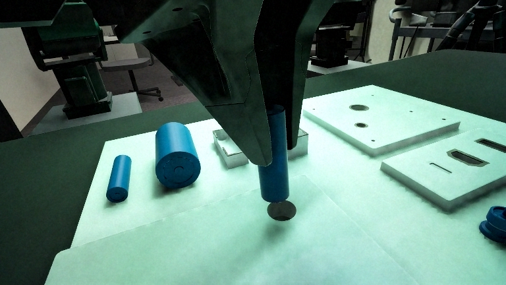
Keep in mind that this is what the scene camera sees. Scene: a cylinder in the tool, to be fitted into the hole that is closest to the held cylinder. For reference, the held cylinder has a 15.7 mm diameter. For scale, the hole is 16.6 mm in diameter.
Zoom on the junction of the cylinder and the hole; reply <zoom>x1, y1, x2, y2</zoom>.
<zoom>220, 100, 380, 260</zoom>
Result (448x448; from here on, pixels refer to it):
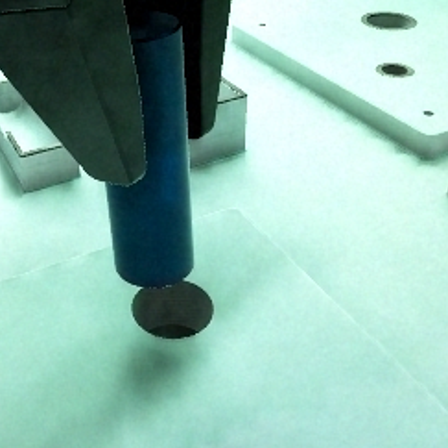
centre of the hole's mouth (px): (172, 307)
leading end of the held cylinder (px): (154, 263)
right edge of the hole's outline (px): (213, 307)
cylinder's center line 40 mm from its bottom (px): (138, 75)
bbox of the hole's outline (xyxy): [131, 278, 213, 338]
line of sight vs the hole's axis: 45°
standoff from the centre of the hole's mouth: 13 mm
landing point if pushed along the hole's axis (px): (156, 312)
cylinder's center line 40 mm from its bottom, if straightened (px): (148, 80)
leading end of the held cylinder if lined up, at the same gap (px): (171, 258)

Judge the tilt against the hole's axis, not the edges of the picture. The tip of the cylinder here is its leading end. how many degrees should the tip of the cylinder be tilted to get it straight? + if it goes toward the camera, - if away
-3°

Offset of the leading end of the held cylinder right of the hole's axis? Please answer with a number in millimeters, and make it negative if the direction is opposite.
-3

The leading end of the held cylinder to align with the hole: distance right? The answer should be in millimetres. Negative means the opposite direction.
3

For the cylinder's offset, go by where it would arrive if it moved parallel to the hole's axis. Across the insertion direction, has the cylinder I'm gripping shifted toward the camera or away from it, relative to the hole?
It has shifted toward the camera.

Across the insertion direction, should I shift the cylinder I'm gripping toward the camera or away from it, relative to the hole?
I should shift it away from the camera.
